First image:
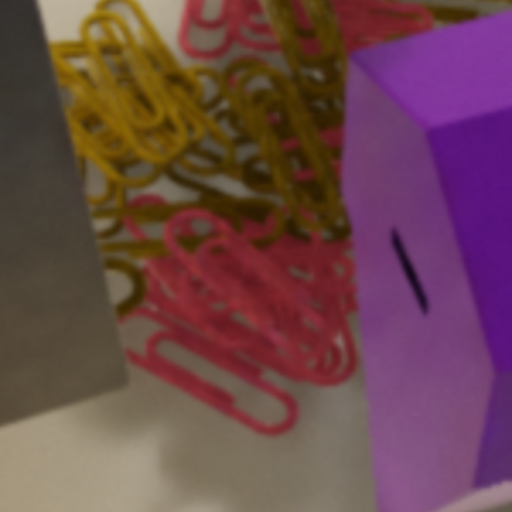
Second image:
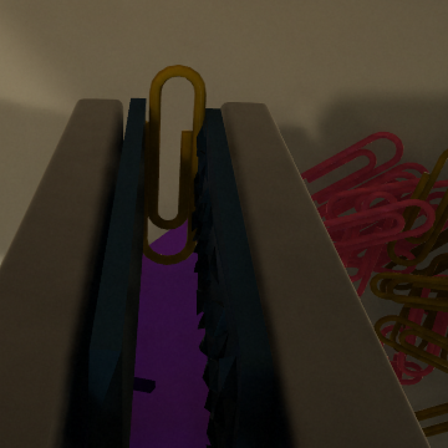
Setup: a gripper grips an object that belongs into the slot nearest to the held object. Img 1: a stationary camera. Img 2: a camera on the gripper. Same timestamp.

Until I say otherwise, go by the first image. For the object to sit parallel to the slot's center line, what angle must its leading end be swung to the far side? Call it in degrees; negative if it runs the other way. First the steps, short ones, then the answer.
If it were straight, the object would be seen about 83° from end-on
It's seen about 83° from end-on
Its rear end leans 83 - 83 = 0°
Answer: 0
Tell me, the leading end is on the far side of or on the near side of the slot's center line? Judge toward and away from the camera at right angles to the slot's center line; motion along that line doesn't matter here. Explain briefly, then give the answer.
The first image: leading end at [146, 278], slot at [409, 271]
The second image: leading end at [166, 264], slot at [125, 381]
Let g be the gap along the axis, d the offset away from the first image's camera, and s the offset downward in the first image
s ≈ -6.2 mm
In the first image it looks 24.9 mm out along the axis: 0.97 g + 0.25 d = 24.9
In the second image it looks 6.1 mm across the axis (right is positive): 0.76 d - 0.65 s = 6.1
Solving: g = 25.0 mm, d = 2.7 mm
Answer: far side
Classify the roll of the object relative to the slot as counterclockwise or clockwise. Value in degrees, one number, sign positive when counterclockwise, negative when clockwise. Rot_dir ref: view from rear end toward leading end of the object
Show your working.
Across its leading end, its midline runs from [138, 256] to [155, 300]
Matched to the slot, that would run from [138, 252] to [155, 304]
So it's rolled about 11° counterclockwise
Answer: 11
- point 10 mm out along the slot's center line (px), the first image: [313, 298]
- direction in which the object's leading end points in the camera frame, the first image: [0.95, -0.24, 0.18]
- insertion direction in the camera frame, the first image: [0.95, -0.26, 0.17]
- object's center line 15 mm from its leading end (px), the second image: [169, 171]
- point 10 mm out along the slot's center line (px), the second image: [124, 334]
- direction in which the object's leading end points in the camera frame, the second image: [-0.01, 0.85, 0.52]
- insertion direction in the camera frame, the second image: [0.00, 0.86, 0.50]
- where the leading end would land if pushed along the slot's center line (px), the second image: [163, 393]
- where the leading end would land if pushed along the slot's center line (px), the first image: [386, 212]
